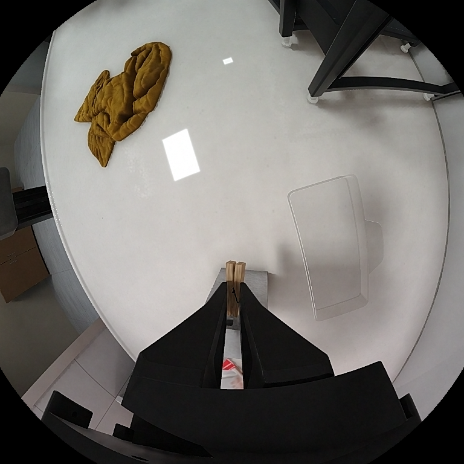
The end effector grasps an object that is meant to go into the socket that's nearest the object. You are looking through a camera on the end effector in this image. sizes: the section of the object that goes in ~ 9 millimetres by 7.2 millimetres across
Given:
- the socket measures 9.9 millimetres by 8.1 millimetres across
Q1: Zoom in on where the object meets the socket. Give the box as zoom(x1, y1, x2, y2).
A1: zoom(190, 270, 290, 370)
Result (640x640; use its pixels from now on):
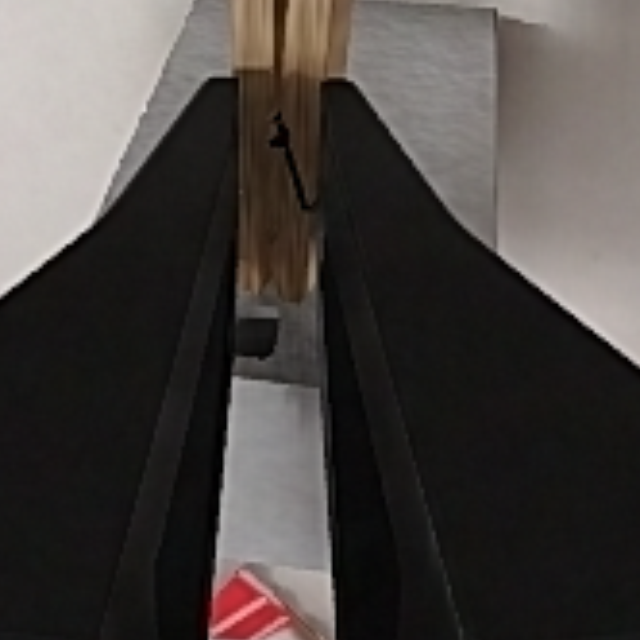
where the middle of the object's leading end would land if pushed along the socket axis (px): (279, 327)
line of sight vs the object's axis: 58°
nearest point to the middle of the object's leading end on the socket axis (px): (232, 285)
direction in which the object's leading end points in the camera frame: [-0.04, 0.99, 0.11]
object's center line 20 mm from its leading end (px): (288, 113)
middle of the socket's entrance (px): (232, 328)

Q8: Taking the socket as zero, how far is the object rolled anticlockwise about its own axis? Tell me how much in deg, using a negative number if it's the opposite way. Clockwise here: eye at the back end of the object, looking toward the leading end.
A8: -14

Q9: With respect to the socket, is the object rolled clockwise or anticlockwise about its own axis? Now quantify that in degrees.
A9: 14° clockwise

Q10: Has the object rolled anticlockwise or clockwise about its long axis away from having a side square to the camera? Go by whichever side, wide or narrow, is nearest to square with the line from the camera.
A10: clockwise

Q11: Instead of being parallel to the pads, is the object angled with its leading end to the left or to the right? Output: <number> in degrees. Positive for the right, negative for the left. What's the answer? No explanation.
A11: -1
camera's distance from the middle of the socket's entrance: 13.2 cm

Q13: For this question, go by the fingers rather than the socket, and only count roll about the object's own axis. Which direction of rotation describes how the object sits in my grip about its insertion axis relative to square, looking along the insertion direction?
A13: Clockwise

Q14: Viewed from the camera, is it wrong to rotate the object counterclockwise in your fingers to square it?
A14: No

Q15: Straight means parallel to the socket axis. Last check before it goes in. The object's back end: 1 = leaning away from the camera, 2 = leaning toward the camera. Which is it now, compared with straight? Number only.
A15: 1
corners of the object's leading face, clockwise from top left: (257, 262), (327, 278), (305, 307), (233, 289)
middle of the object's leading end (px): (280, 284)
